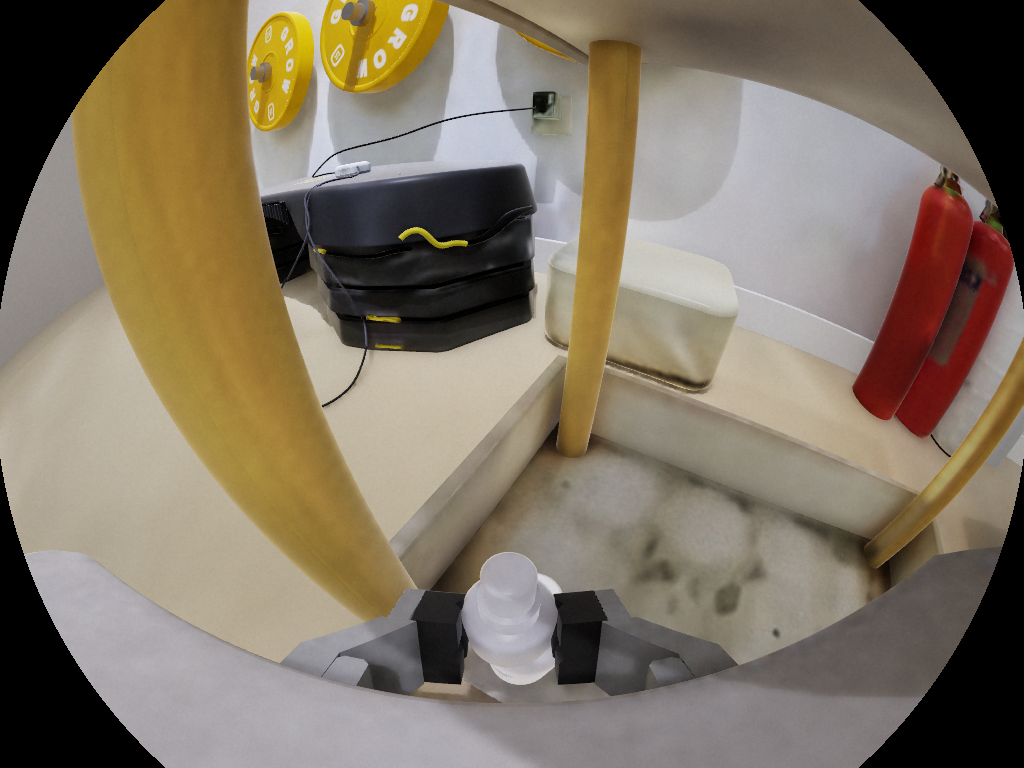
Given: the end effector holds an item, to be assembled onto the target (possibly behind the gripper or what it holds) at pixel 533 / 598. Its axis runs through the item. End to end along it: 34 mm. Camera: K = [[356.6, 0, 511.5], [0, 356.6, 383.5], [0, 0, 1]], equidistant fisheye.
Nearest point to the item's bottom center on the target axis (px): (533, 595)
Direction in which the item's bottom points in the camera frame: [0.00, 0.84, 0.54]
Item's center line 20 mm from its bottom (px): (509, 601)
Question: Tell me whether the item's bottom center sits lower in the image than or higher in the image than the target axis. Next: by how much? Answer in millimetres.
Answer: 9.7 mm lower
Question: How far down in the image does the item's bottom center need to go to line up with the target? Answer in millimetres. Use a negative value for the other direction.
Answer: -9.7
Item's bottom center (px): (509, 629)
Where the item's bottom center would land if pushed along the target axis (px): (509, 631)
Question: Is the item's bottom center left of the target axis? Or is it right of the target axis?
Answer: Left
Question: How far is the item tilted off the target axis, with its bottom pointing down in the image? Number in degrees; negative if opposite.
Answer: 6
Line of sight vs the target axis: 17°
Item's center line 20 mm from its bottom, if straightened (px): (509, 611)
